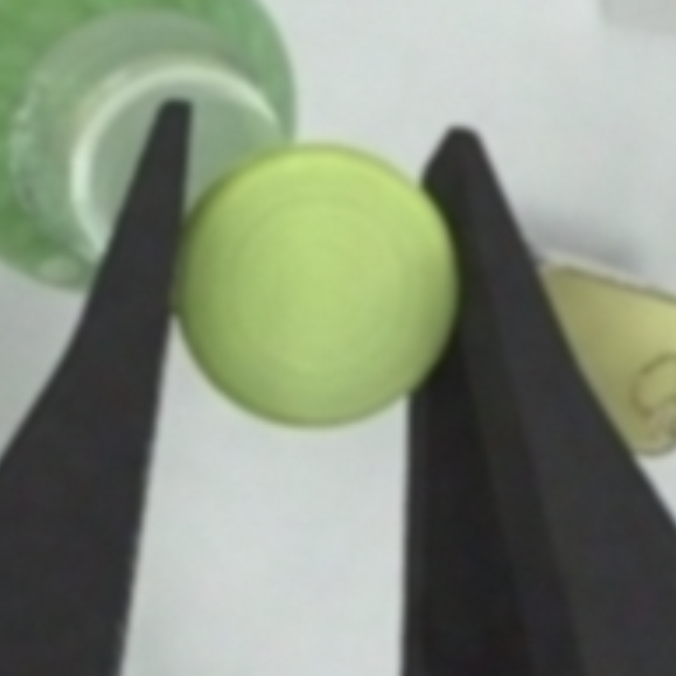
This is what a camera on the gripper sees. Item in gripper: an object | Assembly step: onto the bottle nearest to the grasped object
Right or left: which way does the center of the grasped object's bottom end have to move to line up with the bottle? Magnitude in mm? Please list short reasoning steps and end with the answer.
Leading end at (306, 277), bottle at (209, 199)
Gap along the axis ≈ 19.1 mm
Pushed straight on, it lands at (245, 225)
Its miss has a component of 35.9 px right
Scale that way ≈ 7.48 px/mm
Offset = 35.9 / 7.48 = 4.8 mm
Answer: 4.8 mm left

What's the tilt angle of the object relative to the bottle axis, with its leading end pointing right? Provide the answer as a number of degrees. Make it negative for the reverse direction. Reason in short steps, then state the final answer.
Leading end at (306, 277)
10 mm back along its center line: (317, 286)
If it were straight, that would be at (346, 311)
The difference has a component of 25.2 px left
At about 8.84 px/mm, that's 25.2 / 8.84 = 2.9 mm
Its back end leans asin(2.9 / 10) = 17° that way, so its leading end points right
Answer: 17

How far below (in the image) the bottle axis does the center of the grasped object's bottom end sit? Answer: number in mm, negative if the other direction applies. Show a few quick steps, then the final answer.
Leading end at (306, 277), bottle at (209, 199)
Gap along the axis ≈ 19.1 mm
Pushed straight on, it lands at (245, 225)
Its miss has a component of 31.6 px down in the image
Scale that way ≈ 7.38 px/mm
Offset = 31.6 / 7.38 = 4.3 mm
Answer: 4.3

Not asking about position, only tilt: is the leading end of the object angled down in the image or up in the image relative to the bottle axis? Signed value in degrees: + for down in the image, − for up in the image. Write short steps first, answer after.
Leading end at (306, 277)
10 mm back along its center line: (317, 286)
If it were straight, that would be at (346, 311)
The difference has a component of 27.3 px up in the image
At about 8.8 px/mm, that's 27.3 / 8.8 = 3.1 mm
Its back end leans asin(3.1 / 10) = 18° that way, so its leading end points down in the image
Answer: 18

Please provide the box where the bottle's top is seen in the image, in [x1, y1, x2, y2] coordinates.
[107, 99, 300, 294]

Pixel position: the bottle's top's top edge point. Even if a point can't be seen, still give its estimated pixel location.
(204, 98)

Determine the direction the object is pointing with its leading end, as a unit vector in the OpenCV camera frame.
[-0.15, -0.01, 0.99]

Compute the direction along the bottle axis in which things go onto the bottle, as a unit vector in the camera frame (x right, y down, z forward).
[-0.44, -0.29, 0.85]

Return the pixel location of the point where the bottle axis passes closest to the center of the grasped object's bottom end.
(266, 249)

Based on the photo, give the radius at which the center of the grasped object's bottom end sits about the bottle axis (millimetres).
6.4
